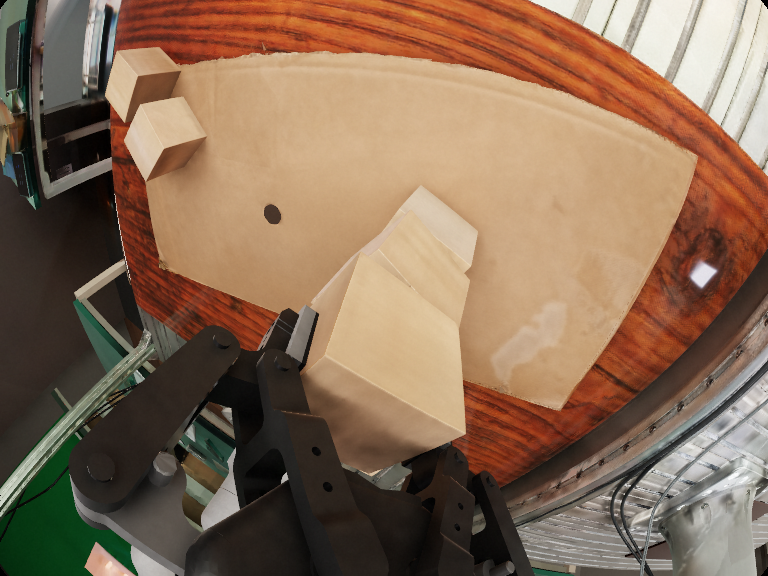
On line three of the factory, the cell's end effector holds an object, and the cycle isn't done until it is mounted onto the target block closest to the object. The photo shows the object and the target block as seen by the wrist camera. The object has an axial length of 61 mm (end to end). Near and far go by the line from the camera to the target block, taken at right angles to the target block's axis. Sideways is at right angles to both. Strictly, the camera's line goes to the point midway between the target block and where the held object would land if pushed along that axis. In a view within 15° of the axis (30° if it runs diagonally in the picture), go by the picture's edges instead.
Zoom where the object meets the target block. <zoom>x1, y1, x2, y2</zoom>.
<zoom>170, 120, 530, 480</zoom>
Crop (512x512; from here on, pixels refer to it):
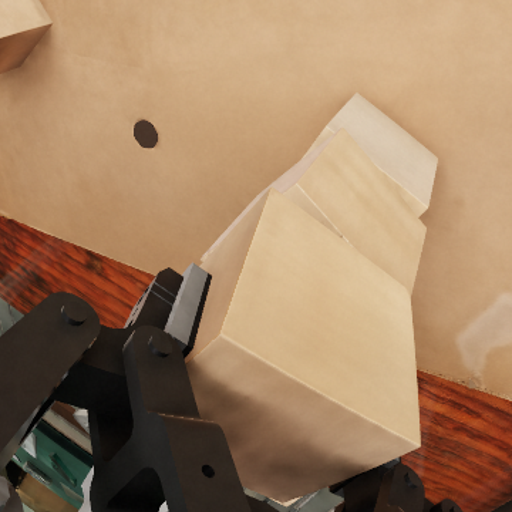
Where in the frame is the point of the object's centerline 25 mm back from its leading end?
[279, 343]
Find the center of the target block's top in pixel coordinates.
[297, 284]
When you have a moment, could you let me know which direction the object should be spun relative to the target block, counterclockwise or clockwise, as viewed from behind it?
Clockwise
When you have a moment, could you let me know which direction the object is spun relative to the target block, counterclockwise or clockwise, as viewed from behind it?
Counterclockwise
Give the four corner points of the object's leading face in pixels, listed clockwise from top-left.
[271, 184], [410, 290], [304, 367], [179, 288]
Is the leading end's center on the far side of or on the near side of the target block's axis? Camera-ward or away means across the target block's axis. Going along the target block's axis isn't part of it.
Near side
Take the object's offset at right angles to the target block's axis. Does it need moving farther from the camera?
Yes.
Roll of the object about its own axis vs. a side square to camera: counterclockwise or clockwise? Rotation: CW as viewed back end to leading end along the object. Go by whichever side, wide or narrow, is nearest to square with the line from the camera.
Clockwise
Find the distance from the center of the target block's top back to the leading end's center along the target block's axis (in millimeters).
10.7 mm
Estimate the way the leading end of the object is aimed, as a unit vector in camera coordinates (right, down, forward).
[0.11, -0.57, 0.81]
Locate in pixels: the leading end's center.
[290, 290]
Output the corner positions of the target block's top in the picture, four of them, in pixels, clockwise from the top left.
[198, 259], [296, 181], [409, 310], [298, 360]
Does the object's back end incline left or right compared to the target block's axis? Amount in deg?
Right, 12 deg
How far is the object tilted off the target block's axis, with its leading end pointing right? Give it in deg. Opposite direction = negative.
-12
